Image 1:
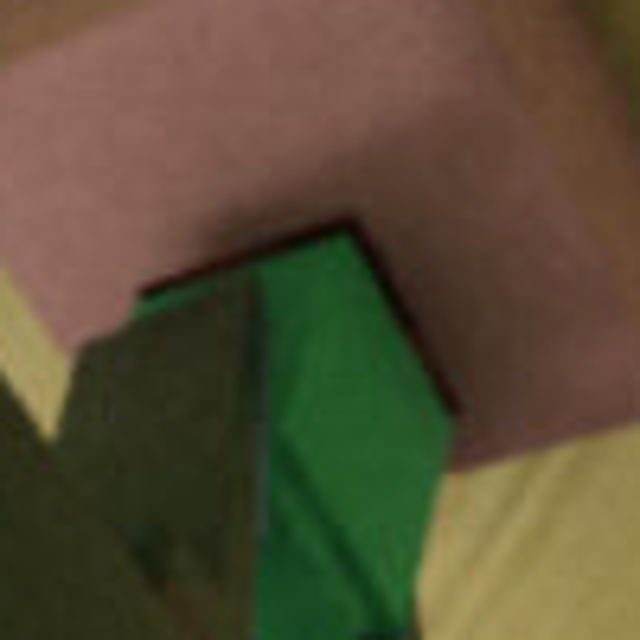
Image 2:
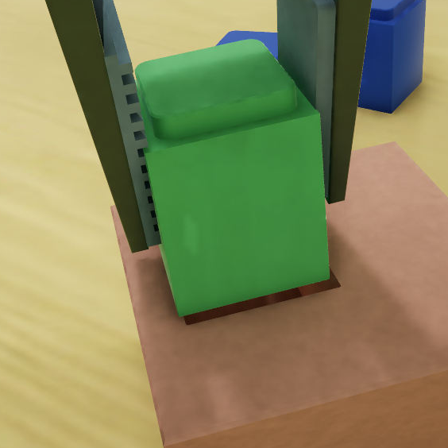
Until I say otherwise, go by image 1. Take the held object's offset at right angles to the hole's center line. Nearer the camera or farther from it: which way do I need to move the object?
Nearer the camera.
